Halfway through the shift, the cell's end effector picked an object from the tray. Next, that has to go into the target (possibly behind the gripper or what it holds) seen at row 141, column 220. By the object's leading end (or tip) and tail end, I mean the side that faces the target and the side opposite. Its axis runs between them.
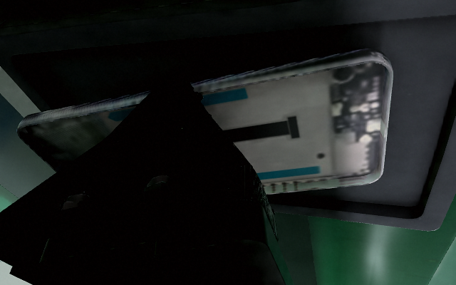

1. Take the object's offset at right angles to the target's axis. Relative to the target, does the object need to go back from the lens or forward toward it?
Back from the lens, 21.7 mm.
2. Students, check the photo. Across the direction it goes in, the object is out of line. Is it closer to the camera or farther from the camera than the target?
Closer
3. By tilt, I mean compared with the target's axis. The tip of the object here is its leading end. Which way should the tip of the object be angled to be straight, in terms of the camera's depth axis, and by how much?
Toward the camera, 7°
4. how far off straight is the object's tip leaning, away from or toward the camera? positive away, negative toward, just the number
+7°
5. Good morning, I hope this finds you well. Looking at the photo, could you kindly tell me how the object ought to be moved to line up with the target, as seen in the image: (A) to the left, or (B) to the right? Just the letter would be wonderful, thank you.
B
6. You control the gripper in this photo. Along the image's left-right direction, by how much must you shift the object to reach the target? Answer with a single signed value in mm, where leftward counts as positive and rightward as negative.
-7.8 mm
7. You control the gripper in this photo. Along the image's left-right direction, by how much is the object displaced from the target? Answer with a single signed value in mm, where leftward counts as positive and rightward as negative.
+7.8 mm
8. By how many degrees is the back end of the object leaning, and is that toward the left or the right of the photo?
10°, toward the right.
